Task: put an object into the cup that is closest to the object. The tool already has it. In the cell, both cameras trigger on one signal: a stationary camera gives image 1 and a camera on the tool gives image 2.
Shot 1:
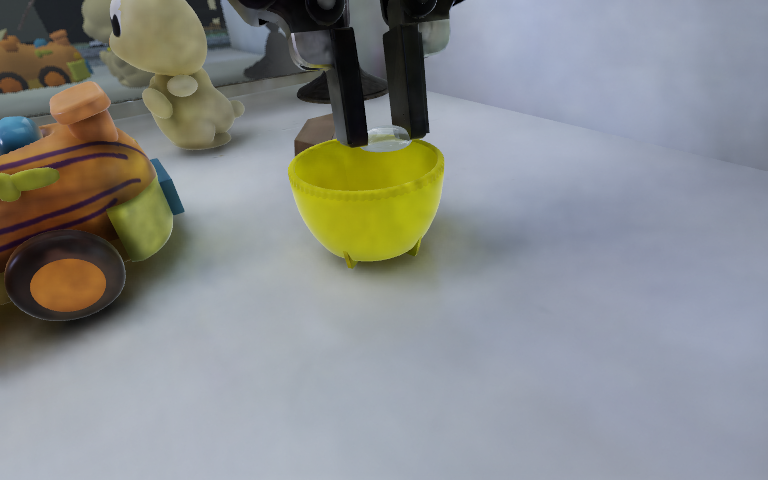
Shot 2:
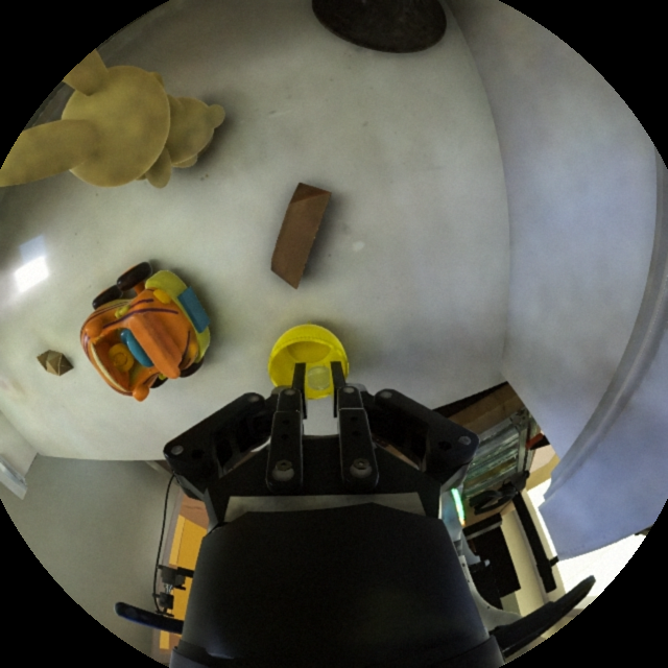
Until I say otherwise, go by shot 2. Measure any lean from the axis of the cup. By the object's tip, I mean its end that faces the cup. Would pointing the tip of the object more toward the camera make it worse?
No

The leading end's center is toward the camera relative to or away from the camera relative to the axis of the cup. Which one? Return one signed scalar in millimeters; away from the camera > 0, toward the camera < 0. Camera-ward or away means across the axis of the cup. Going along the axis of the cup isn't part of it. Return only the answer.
0.4

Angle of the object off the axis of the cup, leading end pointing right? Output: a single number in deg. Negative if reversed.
0
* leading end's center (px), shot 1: (385, 146)
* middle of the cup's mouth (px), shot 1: (365, 158)
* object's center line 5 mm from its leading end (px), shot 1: (384, 133)
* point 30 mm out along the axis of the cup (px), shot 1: (358, 72)
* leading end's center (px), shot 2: (319, 376)
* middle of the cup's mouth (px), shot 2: (308, 372)
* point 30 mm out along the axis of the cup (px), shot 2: (307, 403)
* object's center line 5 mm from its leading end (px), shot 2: (319, 380)
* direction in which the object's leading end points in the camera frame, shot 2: [-0.07, -0.44, 0.89]
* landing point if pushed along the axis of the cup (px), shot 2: (319, 372)
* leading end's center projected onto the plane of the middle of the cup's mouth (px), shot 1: (386, 155)

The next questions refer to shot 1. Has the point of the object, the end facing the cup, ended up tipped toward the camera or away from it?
Toward the camera

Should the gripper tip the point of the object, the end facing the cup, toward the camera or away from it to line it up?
Away from it
